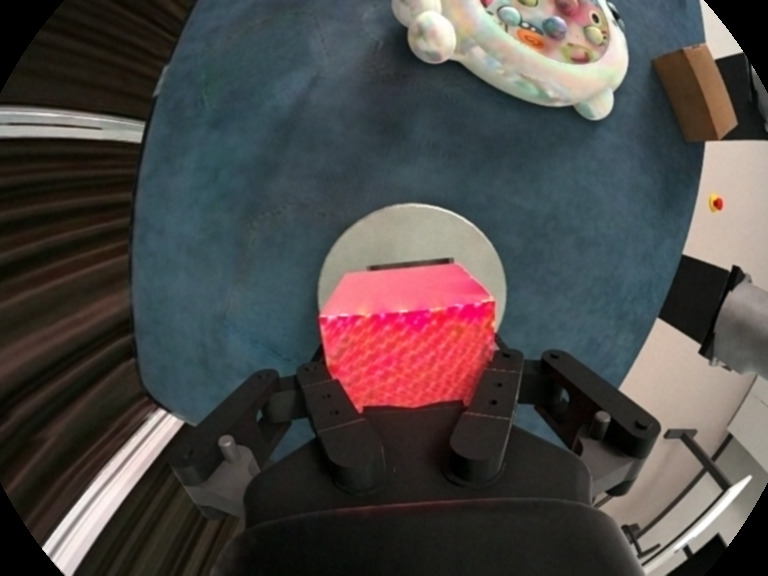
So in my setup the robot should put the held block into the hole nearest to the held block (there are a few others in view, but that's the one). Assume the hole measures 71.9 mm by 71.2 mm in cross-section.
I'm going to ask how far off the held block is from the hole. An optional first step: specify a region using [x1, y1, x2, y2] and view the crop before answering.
[200, 130, 500, 430]
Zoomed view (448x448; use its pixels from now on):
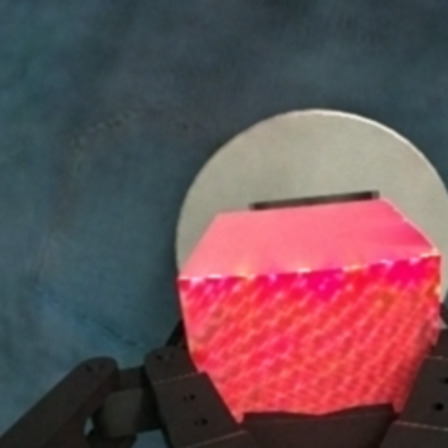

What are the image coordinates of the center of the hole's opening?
x=318, y=259

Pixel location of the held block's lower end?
x=308, y=286

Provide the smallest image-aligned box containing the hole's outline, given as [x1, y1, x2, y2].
[246, 190, 383, 322]

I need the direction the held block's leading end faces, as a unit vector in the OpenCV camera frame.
[0.04, -0.27, 0.96]

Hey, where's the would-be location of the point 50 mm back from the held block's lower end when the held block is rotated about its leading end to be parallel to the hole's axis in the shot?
x=312, y=351

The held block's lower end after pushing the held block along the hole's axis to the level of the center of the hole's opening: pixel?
x=304, y=241

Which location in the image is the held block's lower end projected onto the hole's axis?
x=326, y=309

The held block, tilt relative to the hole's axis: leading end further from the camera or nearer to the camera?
Further

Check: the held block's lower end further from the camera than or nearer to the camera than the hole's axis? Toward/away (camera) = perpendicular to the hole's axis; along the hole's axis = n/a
Nearer

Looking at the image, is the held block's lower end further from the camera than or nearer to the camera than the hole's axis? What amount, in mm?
Nearer, 11.6 mm

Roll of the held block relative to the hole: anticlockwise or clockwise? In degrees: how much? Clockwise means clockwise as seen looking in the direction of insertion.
Clockwise, 1 deg

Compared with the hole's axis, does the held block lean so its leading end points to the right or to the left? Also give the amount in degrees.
0 deg

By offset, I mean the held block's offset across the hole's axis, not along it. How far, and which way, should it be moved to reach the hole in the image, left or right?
6.5 mm right

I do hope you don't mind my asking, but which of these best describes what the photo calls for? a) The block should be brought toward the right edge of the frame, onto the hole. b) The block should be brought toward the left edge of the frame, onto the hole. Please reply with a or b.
a

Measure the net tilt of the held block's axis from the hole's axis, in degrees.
2 deg
